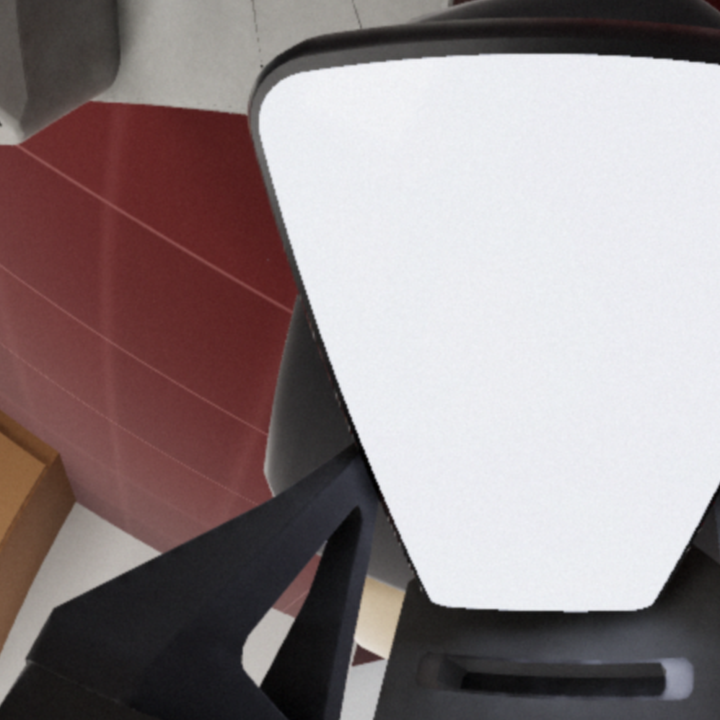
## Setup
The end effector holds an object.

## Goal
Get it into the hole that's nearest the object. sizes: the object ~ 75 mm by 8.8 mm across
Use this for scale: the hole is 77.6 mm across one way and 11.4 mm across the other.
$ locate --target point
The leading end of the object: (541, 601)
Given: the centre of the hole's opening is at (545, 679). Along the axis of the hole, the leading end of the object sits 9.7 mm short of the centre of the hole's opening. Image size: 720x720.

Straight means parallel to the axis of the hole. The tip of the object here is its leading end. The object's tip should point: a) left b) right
b
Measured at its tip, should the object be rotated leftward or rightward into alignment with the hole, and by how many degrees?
Rightward, 17°
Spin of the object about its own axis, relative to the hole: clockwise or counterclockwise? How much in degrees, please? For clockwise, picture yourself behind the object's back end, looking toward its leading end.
5 degrees counterclockwise
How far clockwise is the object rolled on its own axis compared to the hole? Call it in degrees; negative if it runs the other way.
-5
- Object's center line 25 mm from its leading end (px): (543, 573)
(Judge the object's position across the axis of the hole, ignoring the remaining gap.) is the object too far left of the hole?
no
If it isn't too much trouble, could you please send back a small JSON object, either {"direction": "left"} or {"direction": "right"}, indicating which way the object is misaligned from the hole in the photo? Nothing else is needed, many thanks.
{"direction": "right"}
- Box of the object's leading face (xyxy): [441, 586, 640, 611]
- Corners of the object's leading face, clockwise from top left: (443, 586), (639, 589), (640, 611), (441, 608)
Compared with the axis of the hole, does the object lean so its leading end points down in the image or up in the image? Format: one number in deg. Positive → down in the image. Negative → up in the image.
-4
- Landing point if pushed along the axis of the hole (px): (549, 611)
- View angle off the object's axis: 19 degrees
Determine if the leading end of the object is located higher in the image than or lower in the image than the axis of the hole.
Higher
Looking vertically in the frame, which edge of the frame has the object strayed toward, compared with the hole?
The top edge
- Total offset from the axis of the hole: 24.7 mm
